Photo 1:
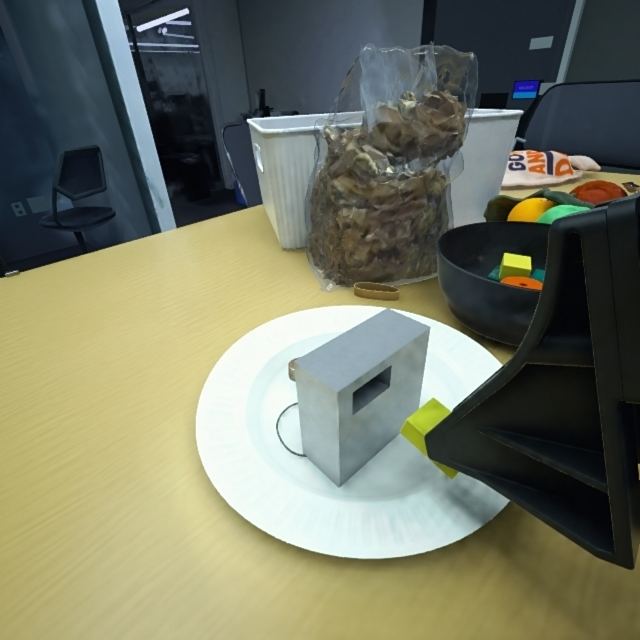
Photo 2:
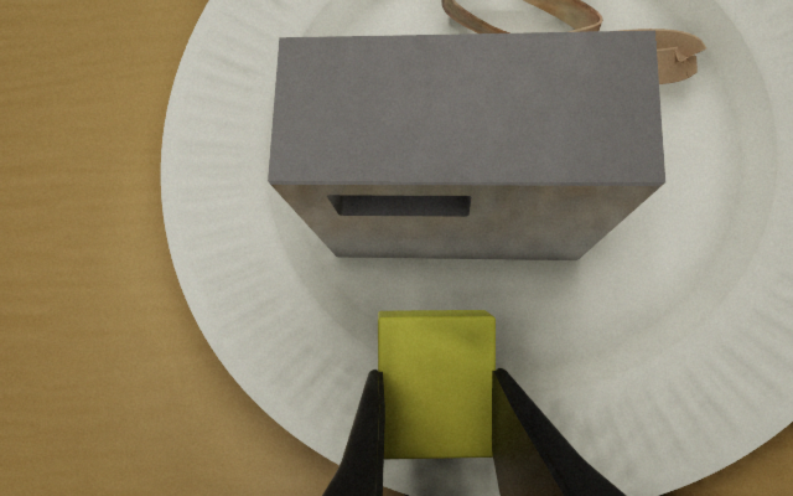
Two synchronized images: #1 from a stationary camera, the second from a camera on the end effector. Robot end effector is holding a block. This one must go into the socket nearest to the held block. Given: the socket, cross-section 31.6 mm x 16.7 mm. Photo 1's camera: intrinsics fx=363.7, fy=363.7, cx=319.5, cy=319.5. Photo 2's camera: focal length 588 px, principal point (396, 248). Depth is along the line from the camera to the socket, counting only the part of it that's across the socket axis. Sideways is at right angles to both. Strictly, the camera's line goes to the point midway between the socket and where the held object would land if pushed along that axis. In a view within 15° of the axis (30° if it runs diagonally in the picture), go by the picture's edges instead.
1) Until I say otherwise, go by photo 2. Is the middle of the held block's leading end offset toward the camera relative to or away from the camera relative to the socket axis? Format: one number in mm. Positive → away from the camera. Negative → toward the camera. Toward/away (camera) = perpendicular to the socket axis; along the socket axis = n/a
6.3

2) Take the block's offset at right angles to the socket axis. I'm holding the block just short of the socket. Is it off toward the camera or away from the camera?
It's off away from the camera.
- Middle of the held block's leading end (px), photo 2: (434, 313)
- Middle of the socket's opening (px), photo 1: (372, 389)

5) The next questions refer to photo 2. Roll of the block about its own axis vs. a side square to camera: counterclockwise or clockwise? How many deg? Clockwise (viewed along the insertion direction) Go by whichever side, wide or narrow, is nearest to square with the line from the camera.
Clockwise, 6.3 degrees
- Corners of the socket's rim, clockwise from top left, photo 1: (352, 392), (391, 364), (389, 387), (352, 415)
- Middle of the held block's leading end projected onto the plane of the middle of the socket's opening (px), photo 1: (381, 391)
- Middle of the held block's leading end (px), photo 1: (416, 413)
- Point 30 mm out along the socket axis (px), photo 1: (419, 419)

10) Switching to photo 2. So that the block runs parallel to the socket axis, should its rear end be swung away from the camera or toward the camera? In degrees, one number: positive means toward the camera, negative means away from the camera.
14.2

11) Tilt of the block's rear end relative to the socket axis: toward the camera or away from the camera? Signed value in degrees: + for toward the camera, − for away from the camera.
-14.2
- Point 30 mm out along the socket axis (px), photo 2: (396, 338)
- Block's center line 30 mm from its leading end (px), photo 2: (434, 441)
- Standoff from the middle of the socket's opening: 23.6 mm

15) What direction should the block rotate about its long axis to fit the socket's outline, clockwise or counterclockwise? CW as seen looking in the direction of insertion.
Counterclockwise

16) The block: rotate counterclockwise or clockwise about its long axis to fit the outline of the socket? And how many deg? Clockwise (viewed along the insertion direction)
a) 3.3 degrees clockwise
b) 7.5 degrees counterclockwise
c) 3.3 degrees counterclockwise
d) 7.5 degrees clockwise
b

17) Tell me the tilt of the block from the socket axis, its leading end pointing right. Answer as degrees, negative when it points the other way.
-1.4
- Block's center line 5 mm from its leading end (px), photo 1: (424, 420)
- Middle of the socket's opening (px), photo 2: (400, 206)
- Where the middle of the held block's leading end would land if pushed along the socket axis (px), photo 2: (436, 214)

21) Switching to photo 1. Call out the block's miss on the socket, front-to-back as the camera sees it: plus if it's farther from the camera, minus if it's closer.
+10.3 mm

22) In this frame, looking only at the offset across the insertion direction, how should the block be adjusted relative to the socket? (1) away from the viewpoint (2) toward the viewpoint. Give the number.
2
